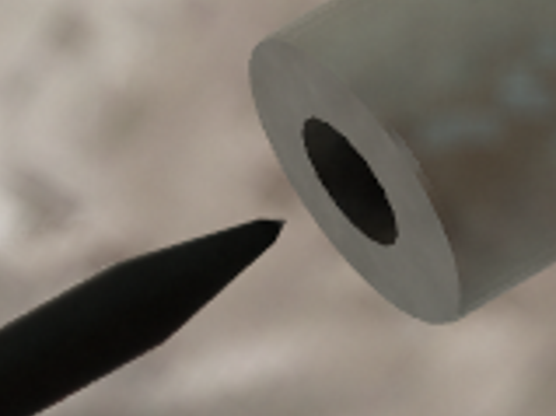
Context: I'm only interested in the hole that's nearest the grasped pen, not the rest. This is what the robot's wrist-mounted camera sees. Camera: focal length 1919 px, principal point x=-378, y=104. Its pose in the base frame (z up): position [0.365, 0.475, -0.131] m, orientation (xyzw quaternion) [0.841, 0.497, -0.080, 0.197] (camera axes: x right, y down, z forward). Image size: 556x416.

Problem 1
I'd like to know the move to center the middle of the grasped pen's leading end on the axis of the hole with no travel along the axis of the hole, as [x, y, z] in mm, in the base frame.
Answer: [0.7, -1.3, -2.6]

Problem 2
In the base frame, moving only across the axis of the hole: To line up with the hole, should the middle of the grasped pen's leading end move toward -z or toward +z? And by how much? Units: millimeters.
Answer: -z, 2.6 mm

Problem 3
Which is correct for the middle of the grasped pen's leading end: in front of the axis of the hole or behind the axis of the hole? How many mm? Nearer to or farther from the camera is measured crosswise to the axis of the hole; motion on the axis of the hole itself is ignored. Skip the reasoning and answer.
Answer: In front, 3.0 mm

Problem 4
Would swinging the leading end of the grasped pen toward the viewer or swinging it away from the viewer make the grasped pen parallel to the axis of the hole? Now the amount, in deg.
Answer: 0 degrees

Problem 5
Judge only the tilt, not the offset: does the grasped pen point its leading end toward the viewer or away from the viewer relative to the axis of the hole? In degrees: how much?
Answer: 0 degrees

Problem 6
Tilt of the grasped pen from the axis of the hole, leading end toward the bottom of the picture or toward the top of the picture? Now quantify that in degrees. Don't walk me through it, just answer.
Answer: Down, 1 degree

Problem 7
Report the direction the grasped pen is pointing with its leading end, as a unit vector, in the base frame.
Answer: [0.01, 0.90, -0.44]

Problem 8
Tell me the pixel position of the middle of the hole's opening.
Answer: x=348, y=181

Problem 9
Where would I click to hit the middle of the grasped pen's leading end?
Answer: x=287, y=219

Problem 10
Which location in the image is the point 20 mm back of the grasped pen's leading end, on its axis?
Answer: x=73, y=339

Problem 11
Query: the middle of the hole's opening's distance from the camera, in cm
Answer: 17.0 cm

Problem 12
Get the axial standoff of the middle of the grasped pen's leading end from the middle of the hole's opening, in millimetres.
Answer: 6.9 mm

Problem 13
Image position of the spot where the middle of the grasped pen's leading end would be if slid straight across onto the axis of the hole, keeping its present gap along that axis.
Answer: x=277, y=223

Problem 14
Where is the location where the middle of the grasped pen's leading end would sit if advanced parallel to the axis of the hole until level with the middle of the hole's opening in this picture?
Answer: x=360, y=176

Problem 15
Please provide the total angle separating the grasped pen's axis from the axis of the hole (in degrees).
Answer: 1 degree
